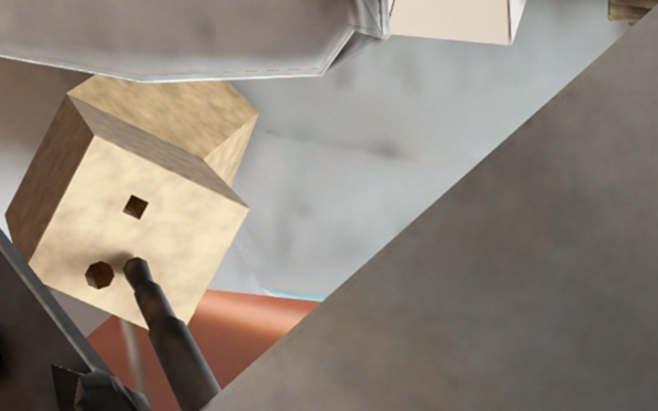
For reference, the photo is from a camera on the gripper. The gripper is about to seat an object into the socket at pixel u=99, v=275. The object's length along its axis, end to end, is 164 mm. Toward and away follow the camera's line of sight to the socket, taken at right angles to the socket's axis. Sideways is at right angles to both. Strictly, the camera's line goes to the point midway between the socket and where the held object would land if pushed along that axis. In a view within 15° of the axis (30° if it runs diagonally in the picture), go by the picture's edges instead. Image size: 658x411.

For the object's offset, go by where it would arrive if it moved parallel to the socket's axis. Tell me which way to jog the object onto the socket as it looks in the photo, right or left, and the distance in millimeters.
Left, 9 millimeters

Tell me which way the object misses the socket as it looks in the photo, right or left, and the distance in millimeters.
Right, 9 millimeters

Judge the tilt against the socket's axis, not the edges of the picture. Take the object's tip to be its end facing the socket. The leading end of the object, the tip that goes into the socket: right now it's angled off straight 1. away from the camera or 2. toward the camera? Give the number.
1
